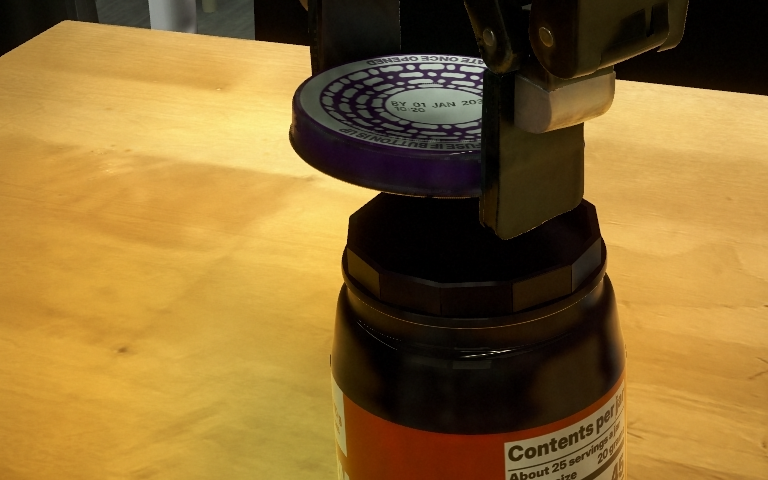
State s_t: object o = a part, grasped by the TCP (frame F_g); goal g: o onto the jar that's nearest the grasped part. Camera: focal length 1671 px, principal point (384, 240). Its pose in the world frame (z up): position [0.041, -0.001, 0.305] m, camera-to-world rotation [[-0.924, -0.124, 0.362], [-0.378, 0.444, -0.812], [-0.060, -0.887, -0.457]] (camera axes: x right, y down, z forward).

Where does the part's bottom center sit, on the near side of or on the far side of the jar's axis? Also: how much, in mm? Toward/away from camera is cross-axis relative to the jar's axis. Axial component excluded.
Far side, 1.3 mm
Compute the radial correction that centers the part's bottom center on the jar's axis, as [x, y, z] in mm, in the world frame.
[-7.3, -1.5, 0.0]
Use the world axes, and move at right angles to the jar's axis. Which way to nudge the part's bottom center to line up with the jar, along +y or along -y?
-y
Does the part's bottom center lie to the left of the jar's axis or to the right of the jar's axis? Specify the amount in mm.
Left, 7.3 mm
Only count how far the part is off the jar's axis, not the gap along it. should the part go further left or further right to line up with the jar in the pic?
further right
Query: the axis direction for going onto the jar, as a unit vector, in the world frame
[0.00, 0.00, -1.00]
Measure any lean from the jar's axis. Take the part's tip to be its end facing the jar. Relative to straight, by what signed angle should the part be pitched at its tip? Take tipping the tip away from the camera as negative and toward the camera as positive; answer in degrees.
-2°
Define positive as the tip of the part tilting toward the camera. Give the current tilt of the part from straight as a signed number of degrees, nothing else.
2
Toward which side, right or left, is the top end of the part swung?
right
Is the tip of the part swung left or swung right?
It's swung left.
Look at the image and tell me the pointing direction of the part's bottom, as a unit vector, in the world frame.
[0.07, 0.07, -1.00]
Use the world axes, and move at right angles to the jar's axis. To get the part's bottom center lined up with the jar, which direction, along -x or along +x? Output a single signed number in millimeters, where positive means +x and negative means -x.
-7.3
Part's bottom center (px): (436, 139)
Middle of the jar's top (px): (472, 225)
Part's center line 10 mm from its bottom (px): (438, 98)
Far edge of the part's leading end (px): (435, 88)
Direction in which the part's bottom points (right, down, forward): [-0.03, 0.90, 0.43]
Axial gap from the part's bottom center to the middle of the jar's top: 21.6 mm
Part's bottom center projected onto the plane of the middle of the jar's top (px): (440, 224)
